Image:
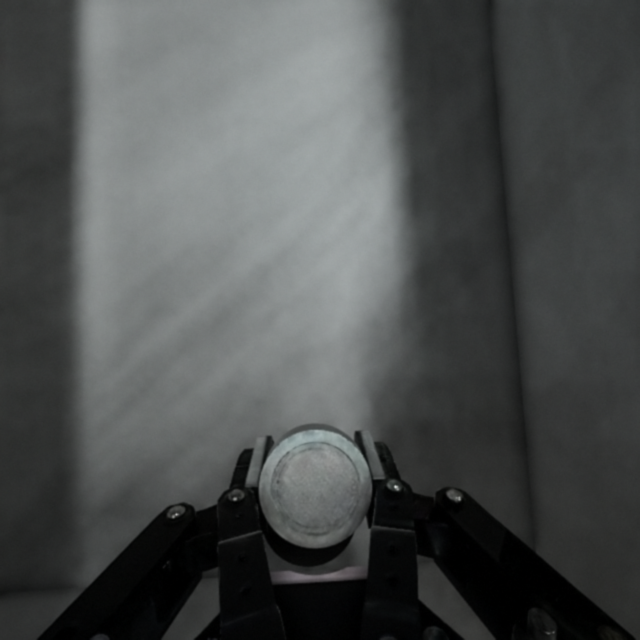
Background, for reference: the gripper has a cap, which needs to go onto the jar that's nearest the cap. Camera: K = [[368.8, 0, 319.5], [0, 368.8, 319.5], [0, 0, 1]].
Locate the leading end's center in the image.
[315, 476]
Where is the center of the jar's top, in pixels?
[309, 516]
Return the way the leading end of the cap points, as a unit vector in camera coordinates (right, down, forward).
[-0.03, 0.09, 1.00]
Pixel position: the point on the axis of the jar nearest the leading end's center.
[310, 532]
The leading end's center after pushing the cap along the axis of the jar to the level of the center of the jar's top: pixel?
[314, 465]
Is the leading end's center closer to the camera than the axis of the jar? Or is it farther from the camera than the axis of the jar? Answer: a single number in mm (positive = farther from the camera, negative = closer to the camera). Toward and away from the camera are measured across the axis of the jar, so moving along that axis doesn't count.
-20.4
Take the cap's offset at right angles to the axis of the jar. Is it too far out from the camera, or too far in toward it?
Too far in toward the camera, 20.4 mm.
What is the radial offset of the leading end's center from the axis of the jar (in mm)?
20.7 mm
